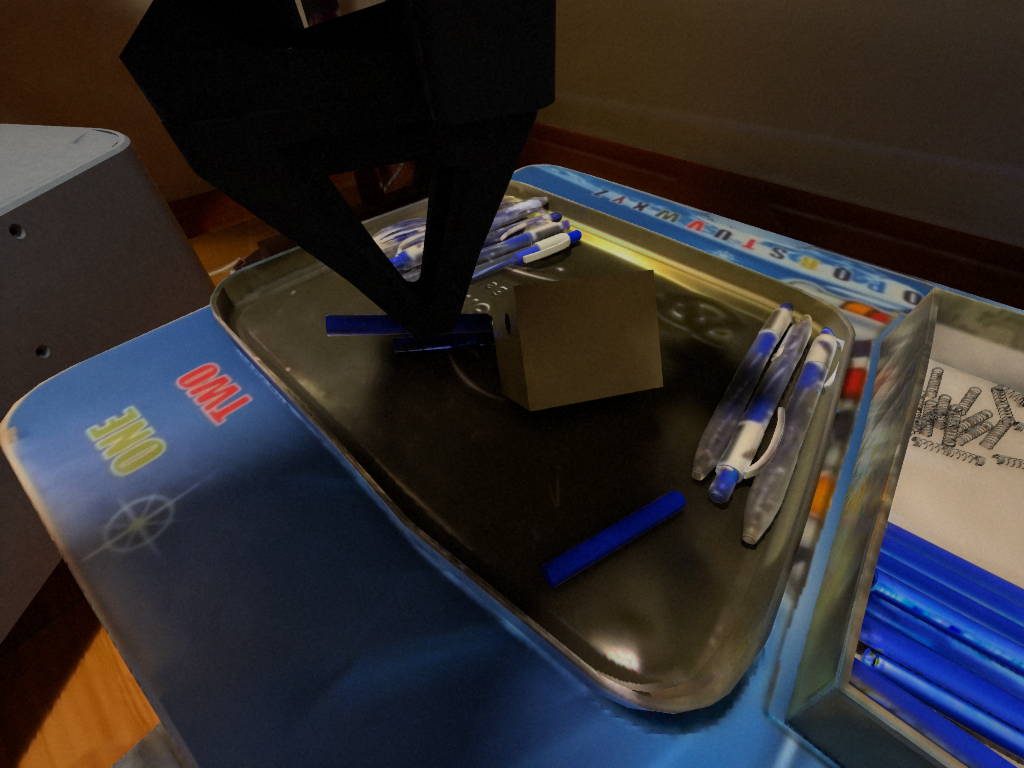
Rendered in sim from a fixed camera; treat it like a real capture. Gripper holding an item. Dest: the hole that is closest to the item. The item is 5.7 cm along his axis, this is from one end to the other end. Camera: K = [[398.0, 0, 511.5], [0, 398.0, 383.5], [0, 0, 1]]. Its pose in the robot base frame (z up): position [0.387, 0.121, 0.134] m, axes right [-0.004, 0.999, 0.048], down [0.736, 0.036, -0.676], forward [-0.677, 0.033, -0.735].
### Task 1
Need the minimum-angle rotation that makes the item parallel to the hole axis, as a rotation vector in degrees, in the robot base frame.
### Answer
[8, 2, -1]
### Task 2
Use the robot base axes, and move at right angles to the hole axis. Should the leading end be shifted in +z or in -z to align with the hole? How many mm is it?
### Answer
5.3 mm +z
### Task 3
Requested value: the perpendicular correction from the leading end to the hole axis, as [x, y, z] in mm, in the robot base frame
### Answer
[8.1, 2.3, 5.3]
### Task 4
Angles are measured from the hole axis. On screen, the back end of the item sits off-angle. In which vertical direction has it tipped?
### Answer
Up
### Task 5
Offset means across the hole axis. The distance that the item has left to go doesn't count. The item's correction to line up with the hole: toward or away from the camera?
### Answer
Toward
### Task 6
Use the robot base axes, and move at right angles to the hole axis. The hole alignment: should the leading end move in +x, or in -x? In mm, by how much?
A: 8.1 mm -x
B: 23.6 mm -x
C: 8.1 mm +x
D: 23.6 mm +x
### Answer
C
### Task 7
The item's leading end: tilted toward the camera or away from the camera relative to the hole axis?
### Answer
away
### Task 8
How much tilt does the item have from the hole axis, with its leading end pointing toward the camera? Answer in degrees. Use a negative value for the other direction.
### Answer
-6.0
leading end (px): (491, 322)
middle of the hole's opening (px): (507, 323)
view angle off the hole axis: 76.9°
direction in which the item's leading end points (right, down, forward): [0.94, -0.07, 0.33]
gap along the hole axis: 3.8 mm
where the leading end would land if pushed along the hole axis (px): (501, 321)
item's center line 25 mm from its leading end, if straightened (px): (424, 331)
